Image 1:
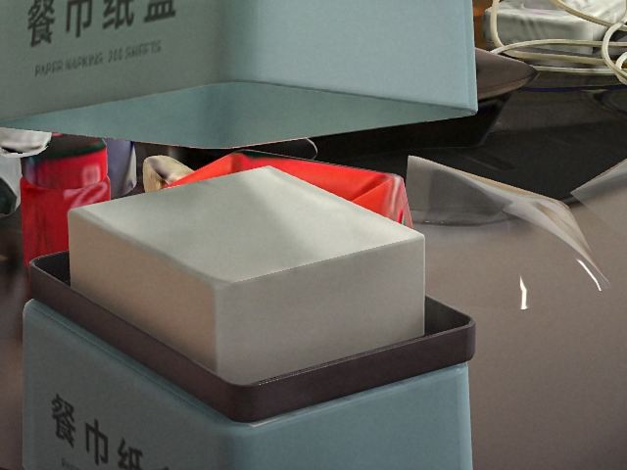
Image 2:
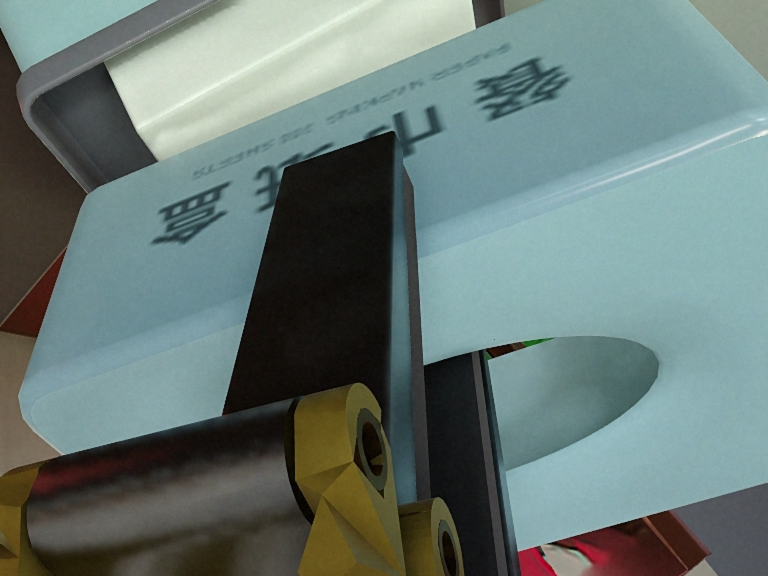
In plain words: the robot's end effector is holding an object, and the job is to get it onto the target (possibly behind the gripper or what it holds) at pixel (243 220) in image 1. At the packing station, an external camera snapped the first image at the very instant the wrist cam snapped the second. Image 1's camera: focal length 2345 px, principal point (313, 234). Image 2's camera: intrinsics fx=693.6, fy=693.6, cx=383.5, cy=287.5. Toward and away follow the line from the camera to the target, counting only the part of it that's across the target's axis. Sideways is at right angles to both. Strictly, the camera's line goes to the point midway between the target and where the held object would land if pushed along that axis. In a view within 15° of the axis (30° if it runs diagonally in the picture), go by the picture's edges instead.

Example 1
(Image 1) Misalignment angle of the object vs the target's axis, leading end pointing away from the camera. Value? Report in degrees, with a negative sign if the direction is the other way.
-24
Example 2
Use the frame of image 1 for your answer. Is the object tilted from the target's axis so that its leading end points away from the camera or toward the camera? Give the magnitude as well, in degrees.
24 degrees toward
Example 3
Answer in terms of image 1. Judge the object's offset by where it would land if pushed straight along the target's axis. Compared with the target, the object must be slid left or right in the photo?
Right
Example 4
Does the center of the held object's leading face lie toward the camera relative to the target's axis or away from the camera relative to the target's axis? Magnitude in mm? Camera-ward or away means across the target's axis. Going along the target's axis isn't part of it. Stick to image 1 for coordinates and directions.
3.9 mm toward
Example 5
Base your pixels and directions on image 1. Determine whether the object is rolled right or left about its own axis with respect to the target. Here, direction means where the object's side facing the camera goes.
Right
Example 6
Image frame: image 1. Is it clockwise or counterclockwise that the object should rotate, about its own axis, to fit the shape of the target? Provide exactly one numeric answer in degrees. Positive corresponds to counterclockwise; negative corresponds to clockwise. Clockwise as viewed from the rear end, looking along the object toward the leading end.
-4
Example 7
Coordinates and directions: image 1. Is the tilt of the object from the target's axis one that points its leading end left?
Yes
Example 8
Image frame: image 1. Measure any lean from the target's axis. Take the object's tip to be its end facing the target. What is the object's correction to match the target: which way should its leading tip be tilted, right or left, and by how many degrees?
Right, 2 degrees
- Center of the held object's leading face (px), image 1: (224, 119)
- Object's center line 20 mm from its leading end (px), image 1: (225, 64)
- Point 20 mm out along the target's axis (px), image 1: (242, 169)
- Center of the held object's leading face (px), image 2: (417, 251)
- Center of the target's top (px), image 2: (351, 157)
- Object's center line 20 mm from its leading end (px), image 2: (426, 295)
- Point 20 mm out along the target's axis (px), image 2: (380, 194)
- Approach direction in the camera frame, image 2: [-0.46, -0.67, 0.58]
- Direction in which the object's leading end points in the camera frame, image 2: [-0.08, -0.64, 0.76]
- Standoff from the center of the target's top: 40.3 mm
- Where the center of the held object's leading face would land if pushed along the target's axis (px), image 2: (357, 172)
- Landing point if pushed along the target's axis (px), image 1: (226, 224)
